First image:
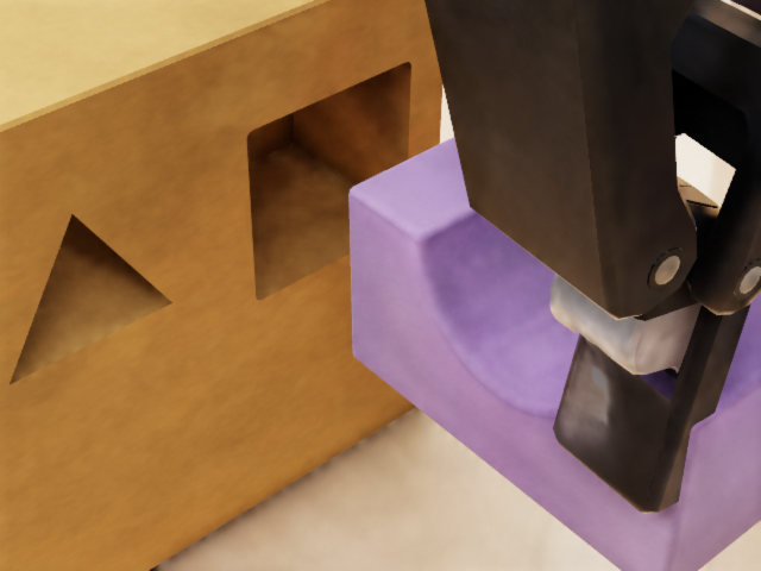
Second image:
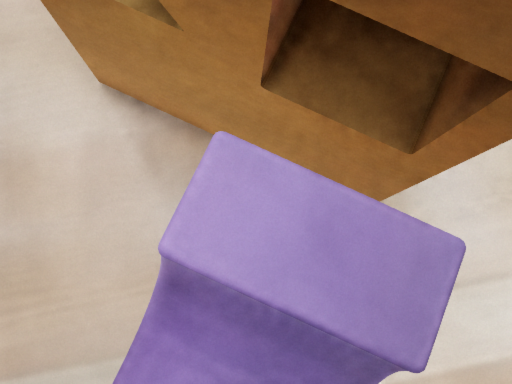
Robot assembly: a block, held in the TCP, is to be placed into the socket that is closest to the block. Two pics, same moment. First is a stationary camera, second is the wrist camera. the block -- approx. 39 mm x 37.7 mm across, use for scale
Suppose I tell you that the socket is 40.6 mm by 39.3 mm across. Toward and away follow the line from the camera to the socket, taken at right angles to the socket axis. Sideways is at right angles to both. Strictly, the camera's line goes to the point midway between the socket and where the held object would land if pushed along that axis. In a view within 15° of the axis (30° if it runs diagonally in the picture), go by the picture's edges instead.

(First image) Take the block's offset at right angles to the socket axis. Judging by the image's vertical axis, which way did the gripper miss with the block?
Up
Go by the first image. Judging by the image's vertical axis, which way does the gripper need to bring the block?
Down
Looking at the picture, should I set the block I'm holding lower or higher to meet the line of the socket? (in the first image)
lower
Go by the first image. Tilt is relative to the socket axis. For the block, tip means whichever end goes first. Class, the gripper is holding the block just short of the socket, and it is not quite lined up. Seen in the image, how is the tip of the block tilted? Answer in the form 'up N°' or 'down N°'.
down 2°
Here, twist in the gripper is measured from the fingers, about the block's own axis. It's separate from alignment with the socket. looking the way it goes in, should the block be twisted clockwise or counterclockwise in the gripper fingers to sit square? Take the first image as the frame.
clockwise
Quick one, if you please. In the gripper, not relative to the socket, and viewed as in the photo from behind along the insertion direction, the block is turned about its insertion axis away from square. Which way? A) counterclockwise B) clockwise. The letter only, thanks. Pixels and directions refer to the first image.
A
